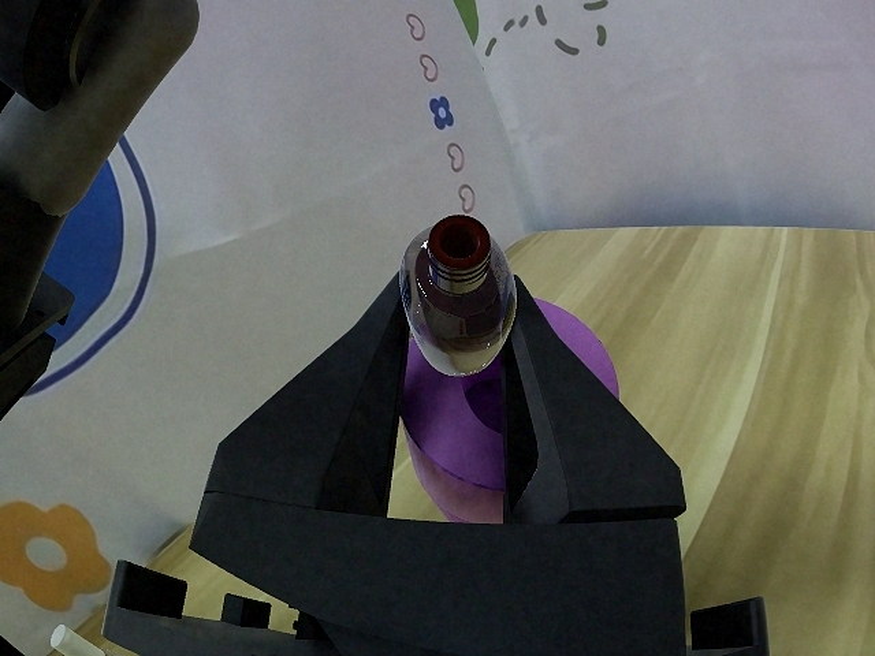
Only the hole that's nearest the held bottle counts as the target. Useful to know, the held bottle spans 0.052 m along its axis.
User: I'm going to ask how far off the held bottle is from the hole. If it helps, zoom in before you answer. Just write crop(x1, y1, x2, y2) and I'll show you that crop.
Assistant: crop(260, 90, 680, 510)
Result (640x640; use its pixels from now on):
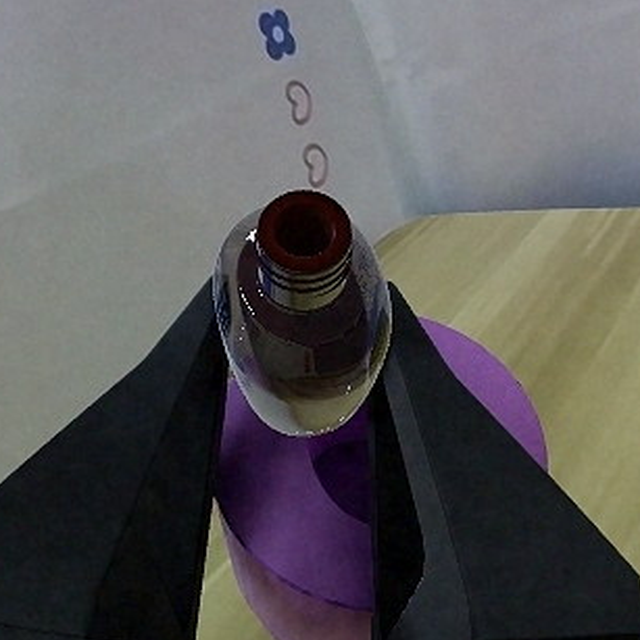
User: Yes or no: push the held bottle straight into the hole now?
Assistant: No. Swing the held bottle's tail end 3 degrees left and 18 degrees to the far side, pivoting on its leading end. Shift the held bottle 17.9 mm right and 12.5 mm to the near side. Then slide it straight in.
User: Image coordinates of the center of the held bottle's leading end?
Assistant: (299, 359)
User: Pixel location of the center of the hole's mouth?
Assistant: (382, 441)
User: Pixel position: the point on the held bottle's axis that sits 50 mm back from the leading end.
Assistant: (304, 238)
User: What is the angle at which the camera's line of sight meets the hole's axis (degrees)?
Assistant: 30 degrees
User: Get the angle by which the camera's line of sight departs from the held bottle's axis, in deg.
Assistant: 18 degrees
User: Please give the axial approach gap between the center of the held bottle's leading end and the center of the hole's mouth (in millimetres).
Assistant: 7.0 mm
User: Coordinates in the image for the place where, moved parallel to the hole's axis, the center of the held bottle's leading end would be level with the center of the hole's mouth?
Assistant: (299, 379)
